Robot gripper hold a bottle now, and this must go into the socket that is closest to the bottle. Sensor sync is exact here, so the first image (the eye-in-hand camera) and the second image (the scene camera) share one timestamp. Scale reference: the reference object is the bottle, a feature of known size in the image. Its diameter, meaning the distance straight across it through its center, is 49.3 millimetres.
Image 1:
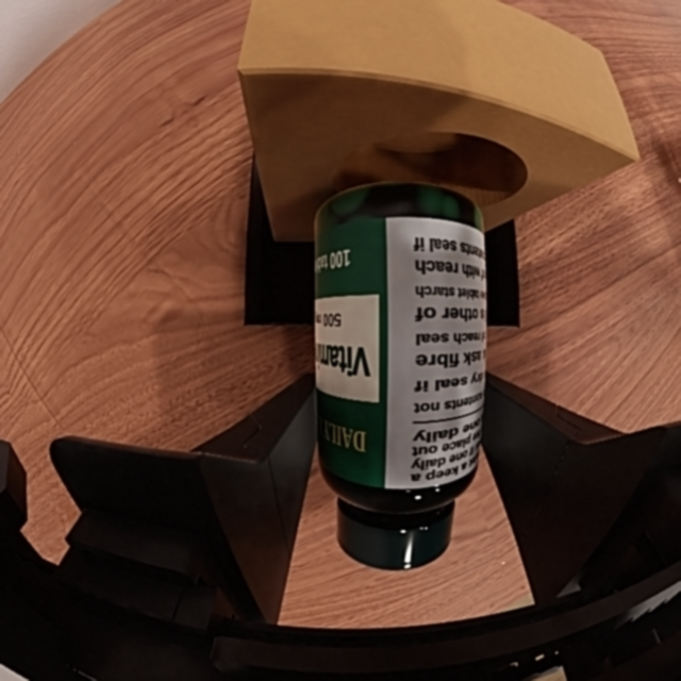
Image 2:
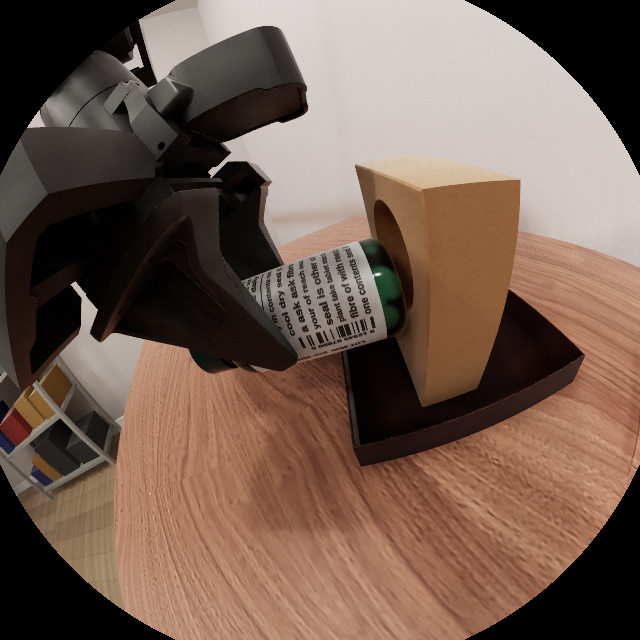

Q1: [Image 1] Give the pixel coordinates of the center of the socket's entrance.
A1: (430, 182)
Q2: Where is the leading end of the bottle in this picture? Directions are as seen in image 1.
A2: (398, 206)
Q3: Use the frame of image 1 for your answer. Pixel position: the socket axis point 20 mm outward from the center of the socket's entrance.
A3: (434, 257)
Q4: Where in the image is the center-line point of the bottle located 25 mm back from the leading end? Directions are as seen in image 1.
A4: (400, 289)
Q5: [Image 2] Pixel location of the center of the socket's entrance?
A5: (391, 255)
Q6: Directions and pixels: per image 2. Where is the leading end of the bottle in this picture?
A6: (392, 283)
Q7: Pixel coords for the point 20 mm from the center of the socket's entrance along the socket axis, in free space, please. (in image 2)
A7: (348, 266)
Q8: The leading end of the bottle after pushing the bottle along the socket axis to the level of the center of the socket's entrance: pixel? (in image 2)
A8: (393, 283)
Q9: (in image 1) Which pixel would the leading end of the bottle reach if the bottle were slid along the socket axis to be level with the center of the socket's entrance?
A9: (398, 204)
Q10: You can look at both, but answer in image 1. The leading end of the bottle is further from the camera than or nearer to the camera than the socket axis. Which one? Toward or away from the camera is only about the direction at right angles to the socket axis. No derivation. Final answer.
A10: further
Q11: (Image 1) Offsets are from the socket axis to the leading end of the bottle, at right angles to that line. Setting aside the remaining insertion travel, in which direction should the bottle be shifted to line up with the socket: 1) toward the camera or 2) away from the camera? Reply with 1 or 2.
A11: 1
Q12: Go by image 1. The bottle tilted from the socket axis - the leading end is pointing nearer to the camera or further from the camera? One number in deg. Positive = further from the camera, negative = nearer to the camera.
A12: -2
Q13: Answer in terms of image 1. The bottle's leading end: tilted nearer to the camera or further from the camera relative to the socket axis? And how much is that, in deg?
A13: 2° nearer
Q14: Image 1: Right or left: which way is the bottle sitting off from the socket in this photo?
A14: left
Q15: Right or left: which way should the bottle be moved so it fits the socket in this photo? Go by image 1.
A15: right
